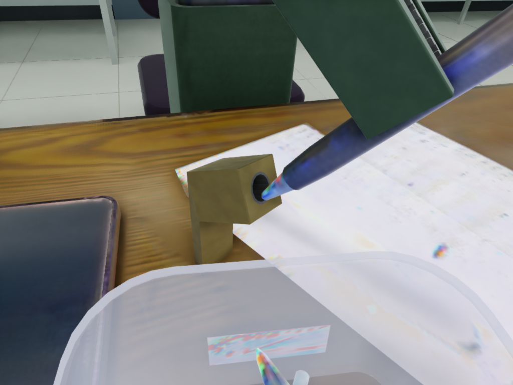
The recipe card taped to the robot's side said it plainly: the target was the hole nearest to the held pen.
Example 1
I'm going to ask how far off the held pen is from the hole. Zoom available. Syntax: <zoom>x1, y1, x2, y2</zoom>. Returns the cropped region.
<zoom>240, 160, 340, 260</zoom>
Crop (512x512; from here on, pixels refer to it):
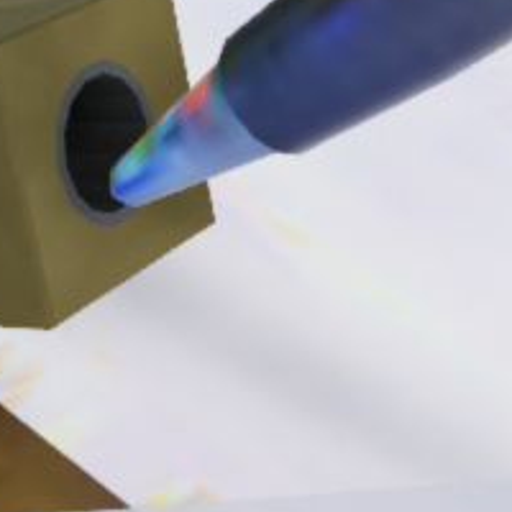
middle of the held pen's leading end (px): (115, 193)
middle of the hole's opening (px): (107, 143)
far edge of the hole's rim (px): (148, 143)
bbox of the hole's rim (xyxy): [65, 73, 147, 213]
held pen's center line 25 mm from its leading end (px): (332, 50)
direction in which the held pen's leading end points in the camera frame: [-0.61, 0.42, 0.67]
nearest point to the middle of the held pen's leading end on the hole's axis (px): (121, 143)
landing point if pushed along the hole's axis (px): (101, 193)
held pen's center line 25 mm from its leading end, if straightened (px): (391, 194)
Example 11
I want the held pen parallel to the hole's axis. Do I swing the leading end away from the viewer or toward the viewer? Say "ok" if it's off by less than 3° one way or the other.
toward
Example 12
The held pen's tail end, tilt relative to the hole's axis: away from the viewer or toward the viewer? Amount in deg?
toward, 10°
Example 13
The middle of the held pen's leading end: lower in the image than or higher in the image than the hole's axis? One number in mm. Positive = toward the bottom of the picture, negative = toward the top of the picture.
+4.1
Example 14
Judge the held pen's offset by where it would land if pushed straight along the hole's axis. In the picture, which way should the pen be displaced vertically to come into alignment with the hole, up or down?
Up
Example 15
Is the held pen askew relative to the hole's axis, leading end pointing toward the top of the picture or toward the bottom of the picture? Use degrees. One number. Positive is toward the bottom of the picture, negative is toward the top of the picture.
+25
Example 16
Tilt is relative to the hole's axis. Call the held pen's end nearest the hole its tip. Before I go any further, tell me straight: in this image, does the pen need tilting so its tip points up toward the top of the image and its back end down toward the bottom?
Yes
